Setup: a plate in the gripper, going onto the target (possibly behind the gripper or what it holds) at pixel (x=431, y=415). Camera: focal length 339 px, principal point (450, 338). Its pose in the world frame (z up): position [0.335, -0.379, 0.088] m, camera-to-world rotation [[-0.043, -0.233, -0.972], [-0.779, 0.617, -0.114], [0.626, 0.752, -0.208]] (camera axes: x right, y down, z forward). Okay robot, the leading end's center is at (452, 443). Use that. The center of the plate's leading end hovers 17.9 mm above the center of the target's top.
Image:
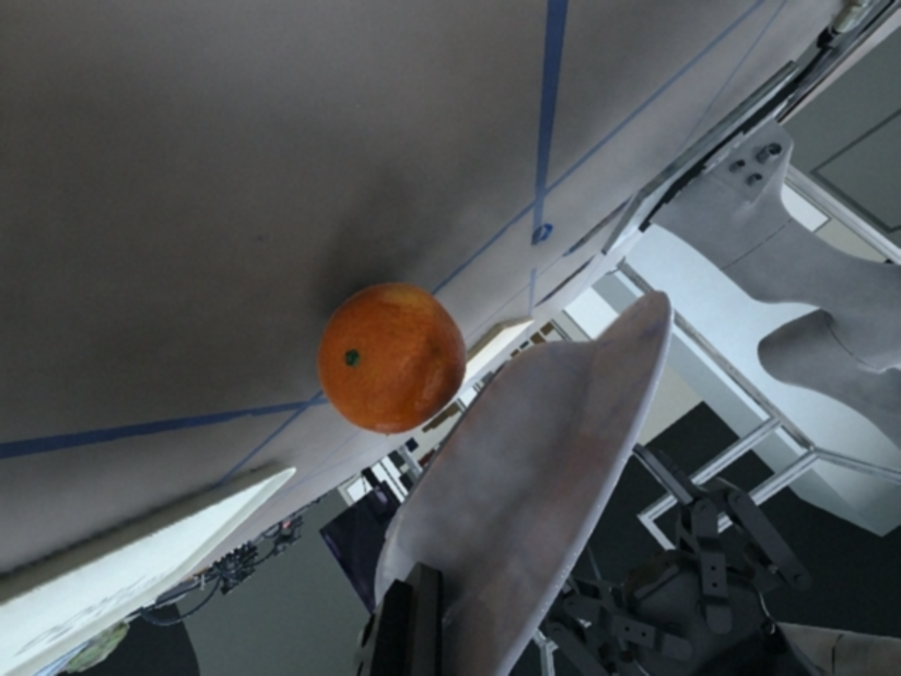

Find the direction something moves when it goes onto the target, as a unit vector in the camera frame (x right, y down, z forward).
[-0.63, -0.75, 0.21]

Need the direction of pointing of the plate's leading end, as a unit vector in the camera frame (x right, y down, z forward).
[-0.81, -0.54, 0.24]

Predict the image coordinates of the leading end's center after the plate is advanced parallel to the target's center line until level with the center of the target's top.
(431, 415)

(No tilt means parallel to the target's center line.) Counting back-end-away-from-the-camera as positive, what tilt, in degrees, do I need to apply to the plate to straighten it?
6 degrees

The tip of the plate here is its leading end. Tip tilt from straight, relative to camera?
6° away from the camera.

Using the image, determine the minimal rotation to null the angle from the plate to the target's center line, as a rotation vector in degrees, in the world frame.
[-16, -5, 0]

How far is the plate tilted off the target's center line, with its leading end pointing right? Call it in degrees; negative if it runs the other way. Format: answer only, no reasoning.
-15

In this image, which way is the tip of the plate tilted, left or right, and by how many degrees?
Left, 15 degrees

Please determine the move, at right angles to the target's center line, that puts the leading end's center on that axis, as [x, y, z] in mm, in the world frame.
[-0.2, -0.2, 0.0]

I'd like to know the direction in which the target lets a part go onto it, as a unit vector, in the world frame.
[0.00, 0.00, -1.00]
